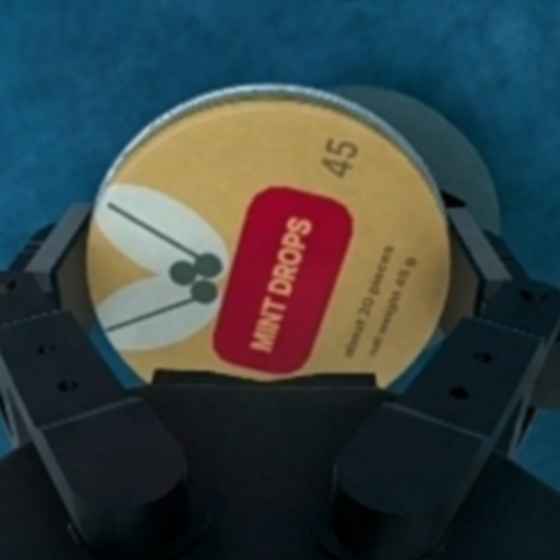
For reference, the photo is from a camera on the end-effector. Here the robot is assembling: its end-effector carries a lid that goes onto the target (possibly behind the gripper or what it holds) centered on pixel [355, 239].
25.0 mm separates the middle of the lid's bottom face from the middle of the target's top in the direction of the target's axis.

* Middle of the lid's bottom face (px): (268, 264)
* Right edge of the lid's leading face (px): (447, 266)
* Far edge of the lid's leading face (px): (264, 408)
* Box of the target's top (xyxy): [207, 90, 501, 369]
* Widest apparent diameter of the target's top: 294 px
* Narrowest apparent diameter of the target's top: 278 px
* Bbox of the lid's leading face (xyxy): [89, 82, 448, 407]
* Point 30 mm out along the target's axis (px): (361, 286)
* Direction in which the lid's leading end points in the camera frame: [0.03, -0.36, 0.93]
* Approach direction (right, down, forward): [0.11, -0.27, 0.96]
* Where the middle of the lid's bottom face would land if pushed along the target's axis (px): (276, 228)

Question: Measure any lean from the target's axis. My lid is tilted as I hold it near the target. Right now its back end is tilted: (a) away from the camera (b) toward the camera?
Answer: a

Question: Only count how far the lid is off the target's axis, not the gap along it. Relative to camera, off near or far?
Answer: Near

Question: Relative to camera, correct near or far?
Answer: Far

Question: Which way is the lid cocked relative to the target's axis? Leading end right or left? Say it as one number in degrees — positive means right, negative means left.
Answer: -4
